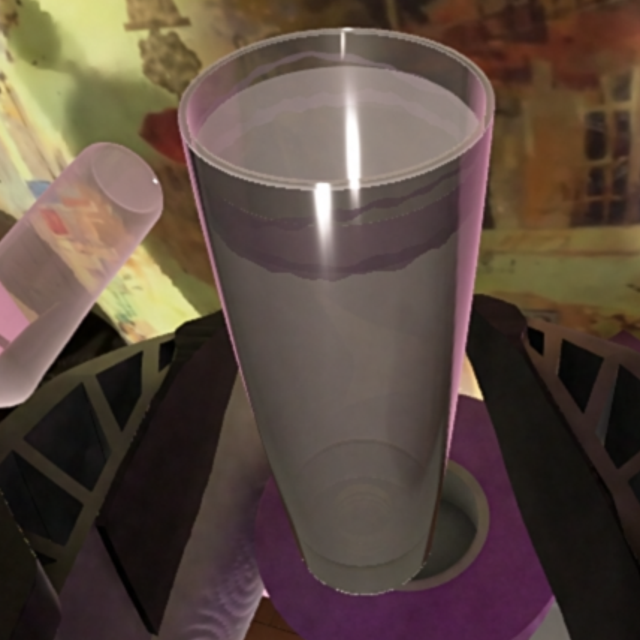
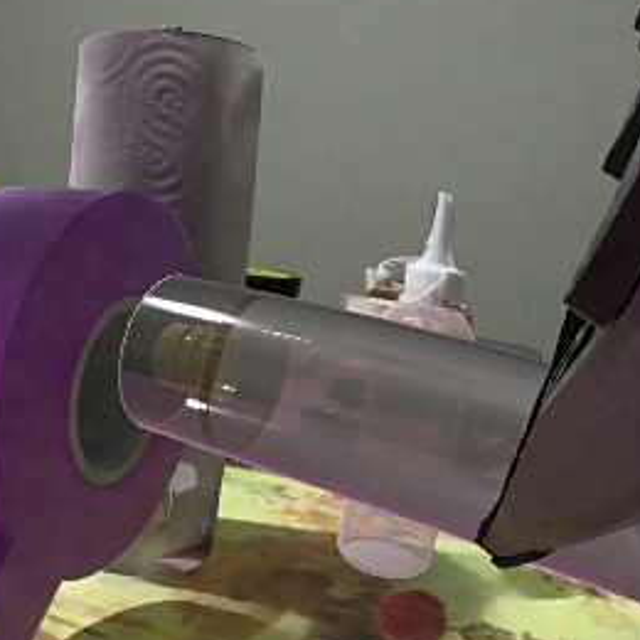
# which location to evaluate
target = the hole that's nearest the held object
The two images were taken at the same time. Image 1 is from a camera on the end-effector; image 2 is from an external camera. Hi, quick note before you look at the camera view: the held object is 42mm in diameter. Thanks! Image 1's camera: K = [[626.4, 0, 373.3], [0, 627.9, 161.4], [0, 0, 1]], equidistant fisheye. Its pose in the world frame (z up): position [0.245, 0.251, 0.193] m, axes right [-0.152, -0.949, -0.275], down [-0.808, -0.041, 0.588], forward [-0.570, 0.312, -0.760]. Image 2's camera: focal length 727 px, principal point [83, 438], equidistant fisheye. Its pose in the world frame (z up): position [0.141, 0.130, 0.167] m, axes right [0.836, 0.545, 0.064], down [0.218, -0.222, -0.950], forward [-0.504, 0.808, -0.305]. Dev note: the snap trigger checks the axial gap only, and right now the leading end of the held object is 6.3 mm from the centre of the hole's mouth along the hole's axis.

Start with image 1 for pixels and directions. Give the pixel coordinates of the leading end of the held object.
[364, 532]
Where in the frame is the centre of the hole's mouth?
[410, 518]
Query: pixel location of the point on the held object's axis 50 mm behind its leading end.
[358, 460]
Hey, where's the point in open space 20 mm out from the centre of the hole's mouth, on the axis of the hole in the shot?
[403, 494]
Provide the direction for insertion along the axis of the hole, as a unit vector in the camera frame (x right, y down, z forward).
[0.15, 0.81, 0.57]
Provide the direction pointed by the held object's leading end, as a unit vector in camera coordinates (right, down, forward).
[0.01, 0.82, 0.58]
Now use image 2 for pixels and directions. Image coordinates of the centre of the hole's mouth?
[122, 391]
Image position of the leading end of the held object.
[167, 352]
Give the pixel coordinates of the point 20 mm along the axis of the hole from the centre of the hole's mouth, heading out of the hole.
[192, 406]
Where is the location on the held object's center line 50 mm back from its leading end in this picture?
[341, 401]
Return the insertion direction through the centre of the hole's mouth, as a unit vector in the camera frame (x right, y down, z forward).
[-0.84, -0.22, 0.50]
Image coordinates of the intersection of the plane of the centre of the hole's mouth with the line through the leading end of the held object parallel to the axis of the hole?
[146, 349]
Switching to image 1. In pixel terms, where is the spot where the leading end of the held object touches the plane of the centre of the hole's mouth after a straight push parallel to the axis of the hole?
[367, 539]
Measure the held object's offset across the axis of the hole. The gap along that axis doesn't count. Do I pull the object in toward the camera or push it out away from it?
Push it out away from the camera, 1.7 mm.
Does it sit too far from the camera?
No.
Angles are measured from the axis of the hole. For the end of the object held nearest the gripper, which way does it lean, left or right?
right
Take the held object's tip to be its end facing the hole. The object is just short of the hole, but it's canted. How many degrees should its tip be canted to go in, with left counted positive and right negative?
-8°
